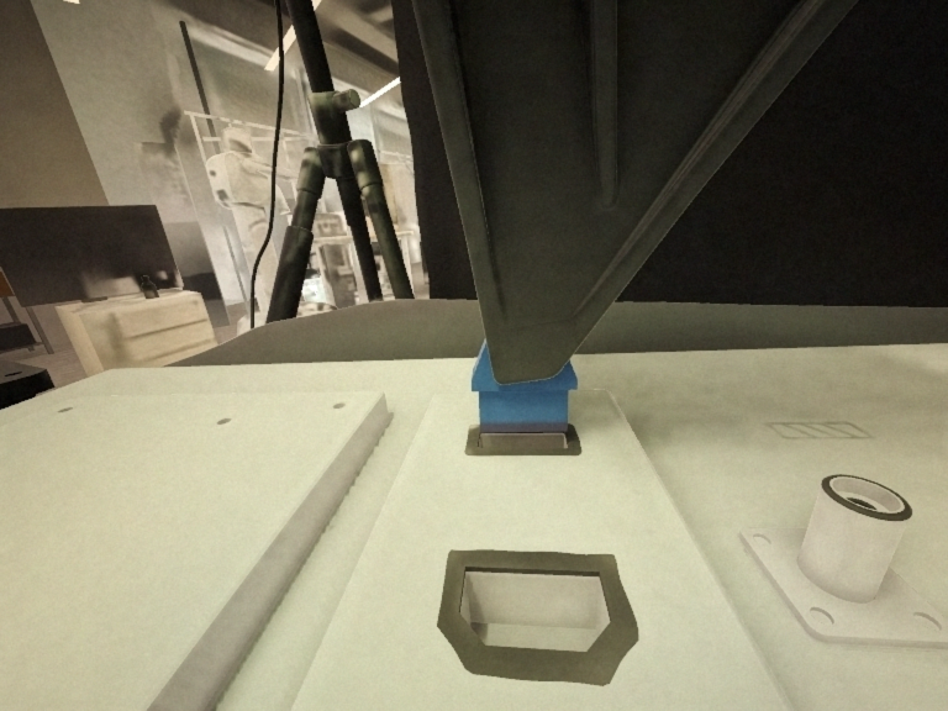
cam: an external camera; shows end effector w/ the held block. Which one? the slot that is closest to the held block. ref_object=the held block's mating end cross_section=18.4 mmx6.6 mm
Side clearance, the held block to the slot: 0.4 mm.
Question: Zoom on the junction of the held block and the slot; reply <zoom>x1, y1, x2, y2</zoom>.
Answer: <zoom>450, 340, 620, 510</zoom>
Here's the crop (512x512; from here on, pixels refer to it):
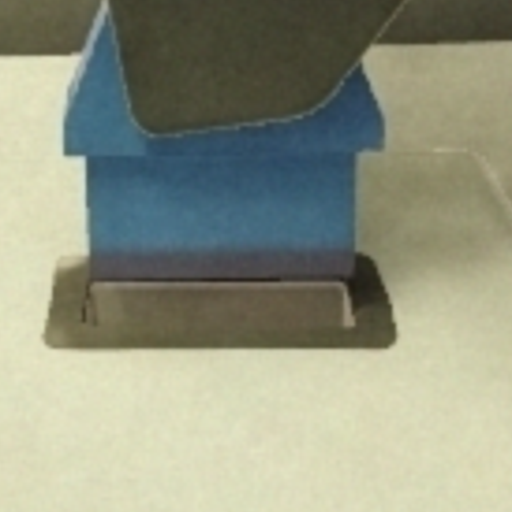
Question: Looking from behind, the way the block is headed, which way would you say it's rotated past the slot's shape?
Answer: Counterclockwise.
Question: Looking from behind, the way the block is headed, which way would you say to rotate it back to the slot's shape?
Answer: Clockwise.
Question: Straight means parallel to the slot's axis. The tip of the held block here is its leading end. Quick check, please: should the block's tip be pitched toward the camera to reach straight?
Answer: No
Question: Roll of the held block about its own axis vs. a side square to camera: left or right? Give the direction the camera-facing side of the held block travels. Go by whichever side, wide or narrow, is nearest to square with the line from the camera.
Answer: Right
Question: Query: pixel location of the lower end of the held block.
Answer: x=216, y=260
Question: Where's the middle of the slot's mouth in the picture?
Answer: x=216, y=298
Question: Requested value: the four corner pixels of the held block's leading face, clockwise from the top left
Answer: x=90, y=245, x=335, y=241, x=354, y=276, x=88, y=280
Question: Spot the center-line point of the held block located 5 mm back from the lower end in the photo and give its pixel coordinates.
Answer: x=216, y=195
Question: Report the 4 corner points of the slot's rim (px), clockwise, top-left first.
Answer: x=89, y=271, x=345, y=270, x=359, y=328, x=79, y=327
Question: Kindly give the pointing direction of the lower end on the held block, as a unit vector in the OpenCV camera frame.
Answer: [0.03, 0.98, 0.20]
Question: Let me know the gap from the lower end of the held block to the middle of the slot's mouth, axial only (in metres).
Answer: 0.003
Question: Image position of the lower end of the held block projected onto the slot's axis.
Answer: x=215, y=261
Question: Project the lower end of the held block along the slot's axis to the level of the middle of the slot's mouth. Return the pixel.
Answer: x=217, y=297
